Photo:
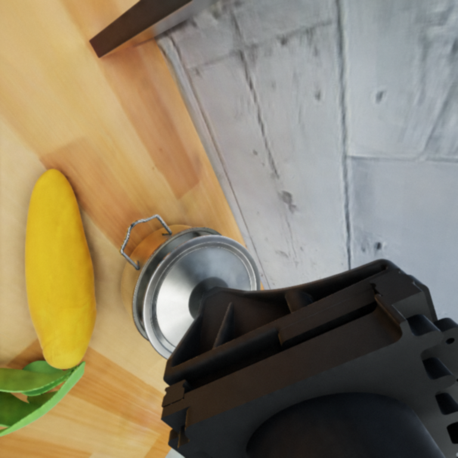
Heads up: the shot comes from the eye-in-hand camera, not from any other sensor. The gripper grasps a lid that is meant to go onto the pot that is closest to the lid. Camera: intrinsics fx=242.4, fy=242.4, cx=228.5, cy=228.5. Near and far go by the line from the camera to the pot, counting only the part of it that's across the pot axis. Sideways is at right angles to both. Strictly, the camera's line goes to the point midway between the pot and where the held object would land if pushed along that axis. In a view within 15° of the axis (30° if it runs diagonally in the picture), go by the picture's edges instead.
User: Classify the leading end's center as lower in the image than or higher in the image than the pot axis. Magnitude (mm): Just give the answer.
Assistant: 1.3 mm lower
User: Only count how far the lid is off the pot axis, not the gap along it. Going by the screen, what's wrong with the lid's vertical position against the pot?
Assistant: It's low
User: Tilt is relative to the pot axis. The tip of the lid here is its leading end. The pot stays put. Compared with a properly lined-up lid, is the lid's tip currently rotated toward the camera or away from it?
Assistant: The tip is rotated 18° away from the camera.
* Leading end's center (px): [208, 298]
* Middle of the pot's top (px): [192, 286]
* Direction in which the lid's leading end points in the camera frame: [-0.53, -0.07, 0.85]
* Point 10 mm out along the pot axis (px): [199, 291]
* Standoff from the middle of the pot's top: 17.6 mm
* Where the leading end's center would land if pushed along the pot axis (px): [194, 289]
